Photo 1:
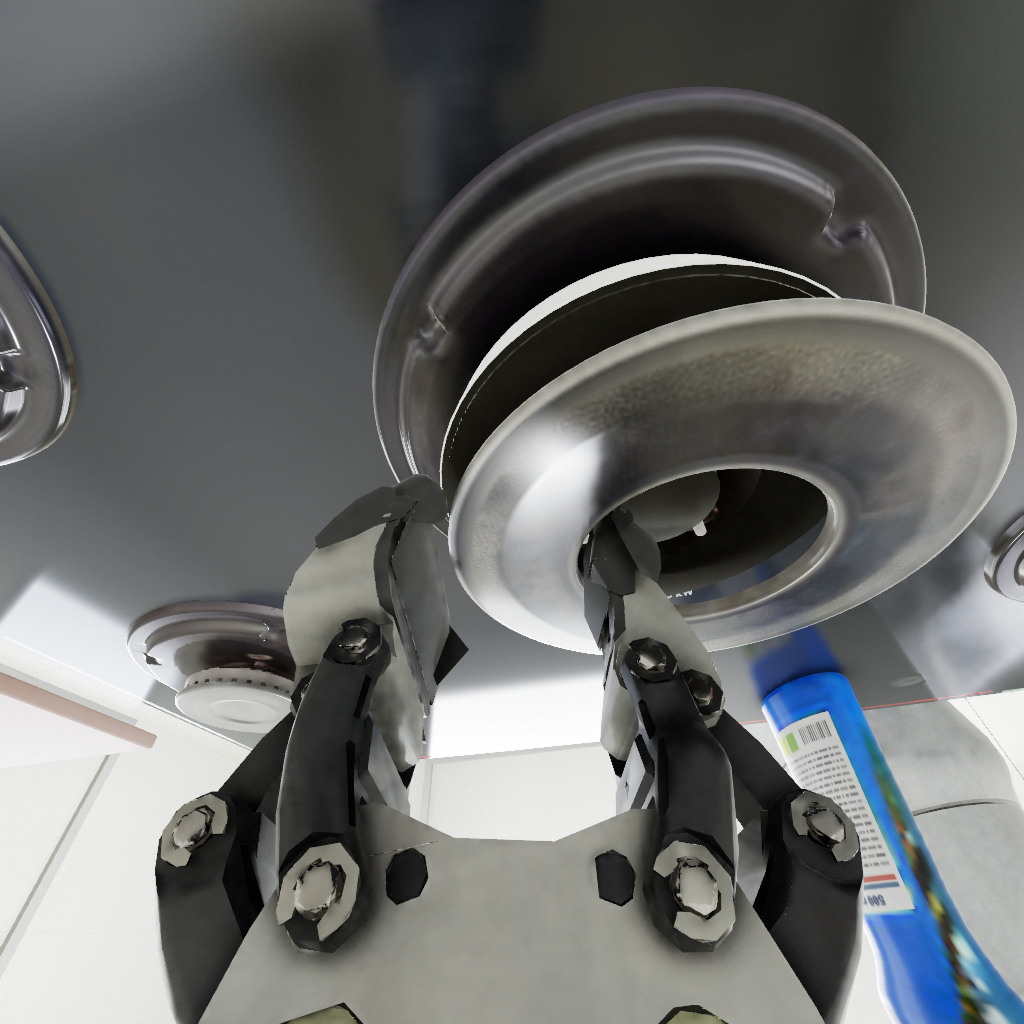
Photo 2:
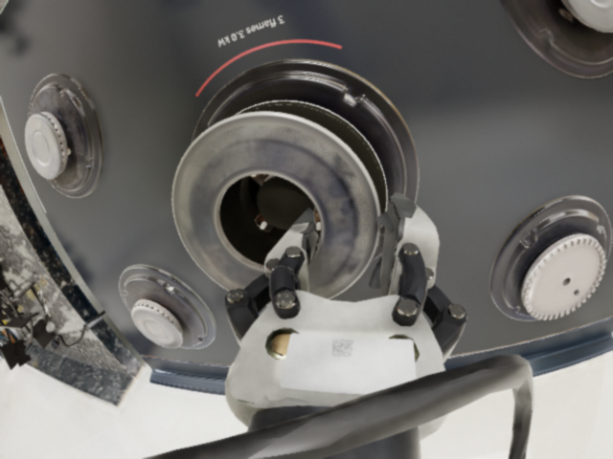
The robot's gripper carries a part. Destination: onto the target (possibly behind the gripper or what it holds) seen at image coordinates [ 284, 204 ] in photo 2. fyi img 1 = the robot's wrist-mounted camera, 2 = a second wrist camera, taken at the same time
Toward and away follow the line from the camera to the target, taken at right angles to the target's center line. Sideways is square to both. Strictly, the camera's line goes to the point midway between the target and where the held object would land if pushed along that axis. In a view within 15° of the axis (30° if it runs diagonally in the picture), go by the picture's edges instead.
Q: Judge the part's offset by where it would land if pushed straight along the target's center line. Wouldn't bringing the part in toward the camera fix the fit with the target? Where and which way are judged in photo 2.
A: Yes
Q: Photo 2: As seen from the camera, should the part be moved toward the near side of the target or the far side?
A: near
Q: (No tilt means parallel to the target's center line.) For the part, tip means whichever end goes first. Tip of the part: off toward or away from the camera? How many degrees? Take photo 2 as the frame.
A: Away, 3°
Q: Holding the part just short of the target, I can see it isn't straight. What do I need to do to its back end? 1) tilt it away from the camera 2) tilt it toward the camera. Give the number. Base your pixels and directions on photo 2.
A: 1
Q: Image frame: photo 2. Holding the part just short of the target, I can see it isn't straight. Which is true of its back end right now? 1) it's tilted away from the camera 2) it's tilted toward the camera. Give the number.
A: 2
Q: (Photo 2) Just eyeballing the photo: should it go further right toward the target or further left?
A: It should go further right.
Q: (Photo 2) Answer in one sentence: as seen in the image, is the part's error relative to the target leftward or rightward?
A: Its error is leftward.
